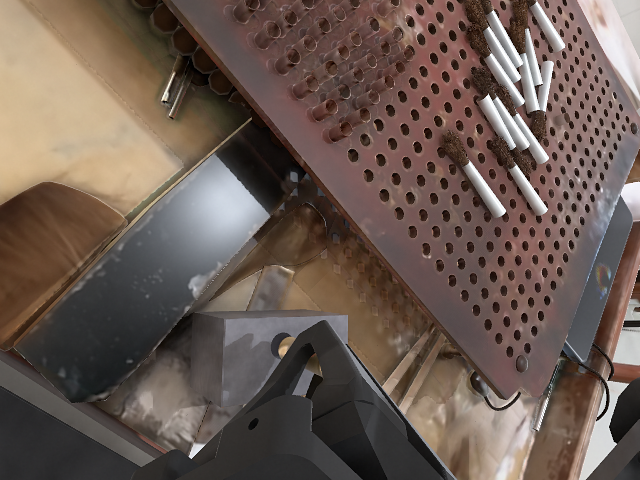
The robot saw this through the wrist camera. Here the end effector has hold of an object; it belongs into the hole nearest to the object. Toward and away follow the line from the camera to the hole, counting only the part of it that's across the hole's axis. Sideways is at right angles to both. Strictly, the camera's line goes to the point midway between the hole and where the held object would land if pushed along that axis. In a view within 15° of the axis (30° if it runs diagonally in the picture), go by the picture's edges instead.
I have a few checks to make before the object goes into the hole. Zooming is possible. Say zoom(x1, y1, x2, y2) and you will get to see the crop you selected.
zoom(240, 280, 350, 390)
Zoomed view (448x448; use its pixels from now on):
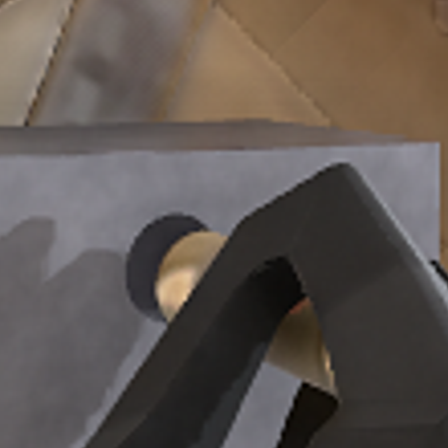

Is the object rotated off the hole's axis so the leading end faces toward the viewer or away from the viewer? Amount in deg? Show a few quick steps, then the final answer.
If it were straight, the object would be seen about 31° from end-on
It's seen about 31° from end-on
Its tail end leans 31 - 31 = 0°
Answer: 0 degrees

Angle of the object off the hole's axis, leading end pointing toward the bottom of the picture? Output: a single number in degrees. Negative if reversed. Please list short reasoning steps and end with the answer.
Leading end at (198, 281)
20 mm back along its center line: (296, 311)
If it were straight, that would be at (295, 308)
The difference has a component of 2.7 px toward the bottom of the picture
At about 10.12 px/mm, that's 2.7 / 10.12 = 0.3 mm
Its tail end leans asin(0.3 / 20) = 1° that way, so its leading end points toward the top of the picture
Answer: -1

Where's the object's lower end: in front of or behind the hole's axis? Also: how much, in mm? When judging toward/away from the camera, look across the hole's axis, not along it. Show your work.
Leading end at (198, 281), hole at (173, 268)
Gap along the axis ≈ 13.7 mm
Pushed straight in, it lands at (140, 265)
Its miss has a component of 32.6 px toward the viewer
Scale that way ≈ 7.35 px/mm
Offset = 32.6 / 7.35 = 4.4 mm
Answer: 4.4 mm in front

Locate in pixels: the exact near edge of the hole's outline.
(127, 255)

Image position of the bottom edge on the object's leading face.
(183, 331)

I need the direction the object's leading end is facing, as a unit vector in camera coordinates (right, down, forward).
[-0.56, 0.05, 0.83]

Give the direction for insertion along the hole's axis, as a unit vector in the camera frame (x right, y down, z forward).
[-0.56, 0.07, 0.83]
